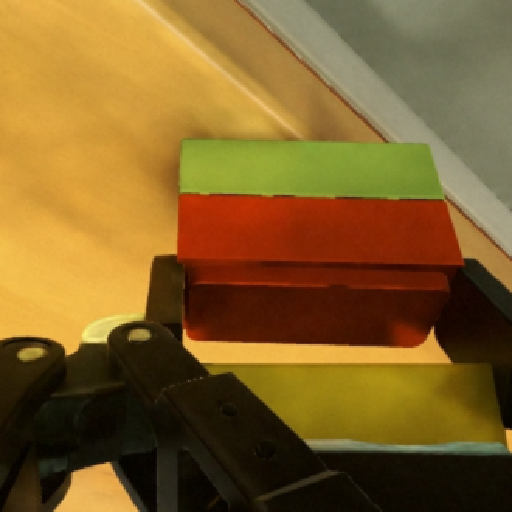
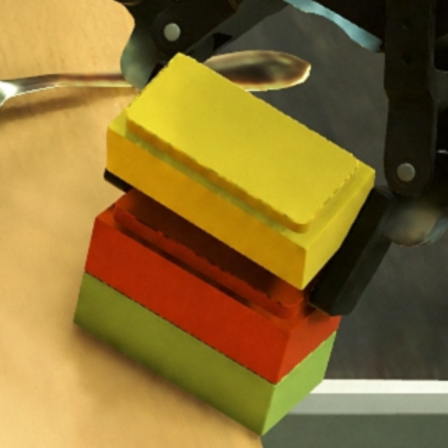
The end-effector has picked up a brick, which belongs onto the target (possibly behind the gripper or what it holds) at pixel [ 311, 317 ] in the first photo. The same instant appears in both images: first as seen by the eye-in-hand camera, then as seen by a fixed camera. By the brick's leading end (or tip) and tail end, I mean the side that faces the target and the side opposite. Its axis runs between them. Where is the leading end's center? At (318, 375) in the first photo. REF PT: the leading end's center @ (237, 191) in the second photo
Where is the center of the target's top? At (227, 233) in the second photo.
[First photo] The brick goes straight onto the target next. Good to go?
Not yet. Tilt the brick's tail end 17.6° toward the viewer, pivoting on its leading end. Then push it straight on.
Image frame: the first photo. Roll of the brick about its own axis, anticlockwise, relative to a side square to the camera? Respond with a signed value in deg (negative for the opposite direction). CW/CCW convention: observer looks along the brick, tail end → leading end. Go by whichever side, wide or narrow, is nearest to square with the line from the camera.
-12.0
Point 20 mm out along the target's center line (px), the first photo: (321, 398)
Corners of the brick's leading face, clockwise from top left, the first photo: (173, 362), (494, 363), (437, 385), (173, 385)
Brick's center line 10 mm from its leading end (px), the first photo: (322, 422)
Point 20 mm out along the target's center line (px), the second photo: (241, 176)
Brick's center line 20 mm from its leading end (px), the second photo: (241, 146)
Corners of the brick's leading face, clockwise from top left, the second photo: (176, 94), (370, 212), (301, 291), (105, 170)
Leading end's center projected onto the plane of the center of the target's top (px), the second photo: (227, 233)
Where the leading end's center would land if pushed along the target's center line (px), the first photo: (311, 317)
